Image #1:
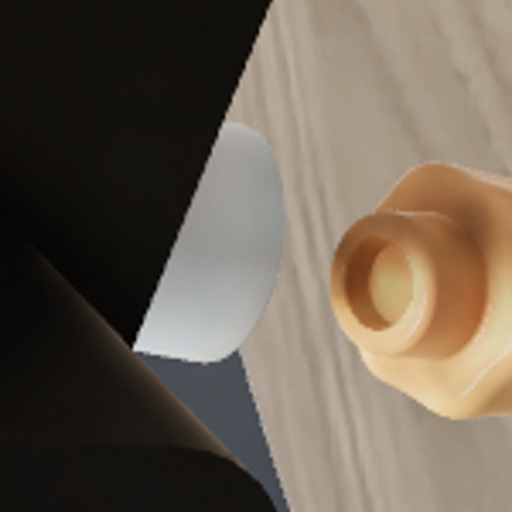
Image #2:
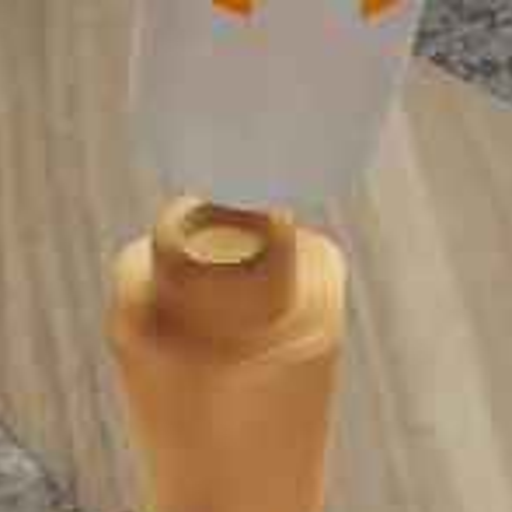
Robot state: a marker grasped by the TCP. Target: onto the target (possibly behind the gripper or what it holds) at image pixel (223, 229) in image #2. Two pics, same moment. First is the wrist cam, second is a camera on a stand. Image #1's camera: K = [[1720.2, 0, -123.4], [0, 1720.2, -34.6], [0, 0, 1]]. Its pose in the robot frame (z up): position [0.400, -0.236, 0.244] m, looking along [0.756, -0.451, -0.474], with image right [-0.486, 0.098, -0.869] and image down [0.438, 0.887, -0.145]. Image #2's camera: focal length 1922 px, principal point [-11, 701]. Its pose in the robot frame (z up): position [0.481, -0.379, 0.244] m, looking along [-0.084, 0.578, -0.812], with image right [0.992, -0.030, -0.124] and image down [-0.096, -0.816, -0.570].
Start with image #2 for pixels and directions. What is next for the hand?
Tilt the marker's back end 8° to the left and 8° further from the camera, pivoting on its leading end. Shift the marker 2.6 mm to the left and 2.8 mm further from the camera. Then push it straight on.
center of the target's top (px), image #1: [376, 282]
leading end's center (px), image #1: [220, 242]
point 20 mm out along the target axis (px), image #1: [167, 265]
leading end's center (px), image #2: [257, 112]
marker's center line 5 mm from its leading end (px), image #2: [267, 57]
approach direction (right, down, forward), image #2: [0.12, 0.57, 0.81]
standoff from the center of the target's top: 12.5 mm
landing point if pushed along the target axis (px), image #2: [259, 253]
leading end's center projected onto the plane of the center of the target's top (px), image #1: [346, 253]
